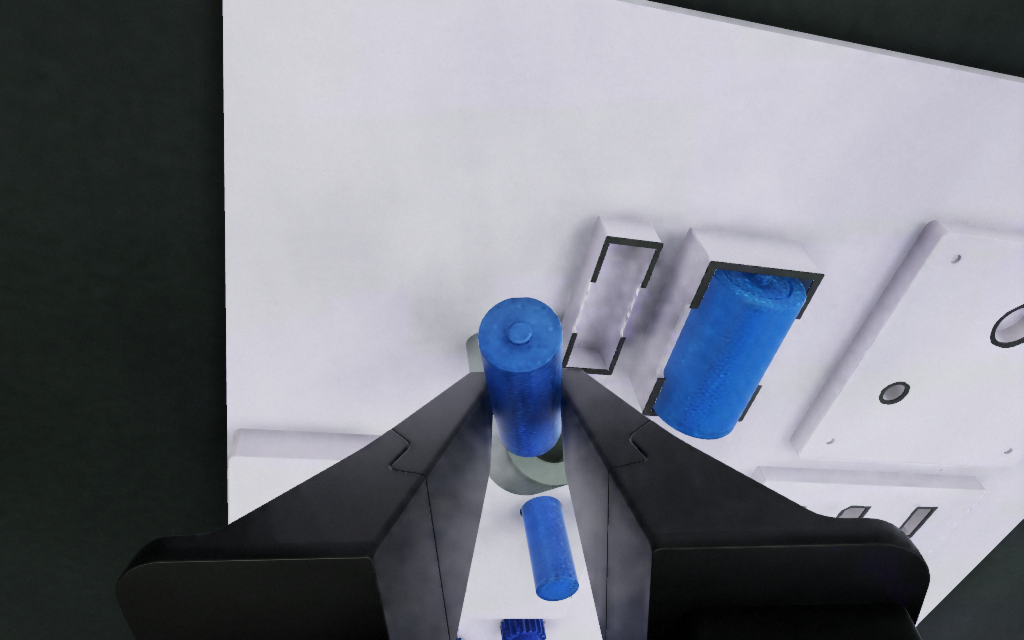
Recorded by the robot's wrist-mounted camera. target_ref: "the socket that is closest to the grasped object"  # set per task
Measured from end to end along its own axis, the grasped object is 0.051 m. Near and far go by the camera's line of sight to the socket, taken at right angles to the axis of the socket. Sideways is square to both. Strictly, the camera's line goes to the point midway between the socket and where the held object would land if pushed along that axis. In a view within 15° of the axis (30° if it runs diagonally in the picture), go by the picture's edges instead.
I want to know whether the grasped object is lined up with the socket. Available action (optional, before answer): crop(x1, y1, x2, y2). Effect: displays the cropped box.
crop(370, 230, 740, 600)
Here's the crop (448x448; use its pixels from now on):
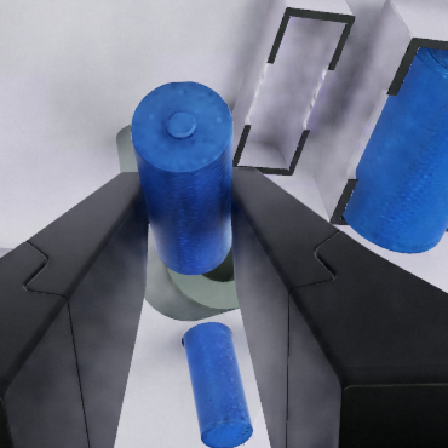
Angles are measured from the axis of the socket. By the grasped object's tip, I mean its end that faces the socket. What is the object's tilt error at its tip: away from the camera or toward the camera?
The tip is off by 11° away from the camera.
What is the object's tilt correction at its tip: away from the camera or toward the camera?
The tip needs 11° toward the camera.
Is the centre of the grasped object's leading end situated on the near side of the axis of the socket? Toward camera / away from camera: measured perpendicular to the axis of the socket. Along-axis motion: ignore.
yes
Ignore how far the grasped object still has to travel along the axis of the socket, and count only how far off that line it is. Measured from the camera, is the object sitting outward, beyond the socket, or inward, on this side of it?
Inward
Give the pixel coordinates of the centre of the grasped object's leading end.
(192, 239)
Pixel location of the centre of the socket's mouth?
(222, 245)
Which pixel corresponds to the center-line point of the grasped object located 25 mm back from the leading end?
(186, 190)
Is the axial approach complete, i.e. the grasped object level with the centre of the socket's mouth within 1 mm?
no
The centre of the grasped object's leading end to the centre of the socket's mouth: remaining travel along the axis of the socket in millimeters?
24.5 mm
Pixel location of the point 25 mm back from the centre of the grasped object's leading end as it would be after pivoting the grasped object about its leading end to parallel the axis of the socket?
(234, 213)
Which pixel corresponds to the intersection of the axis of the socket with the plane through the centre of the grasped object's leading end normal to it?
(260, 225)
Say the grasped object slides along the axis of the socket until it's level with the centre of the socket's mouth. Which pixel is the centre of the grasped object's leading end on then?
(161, 258)
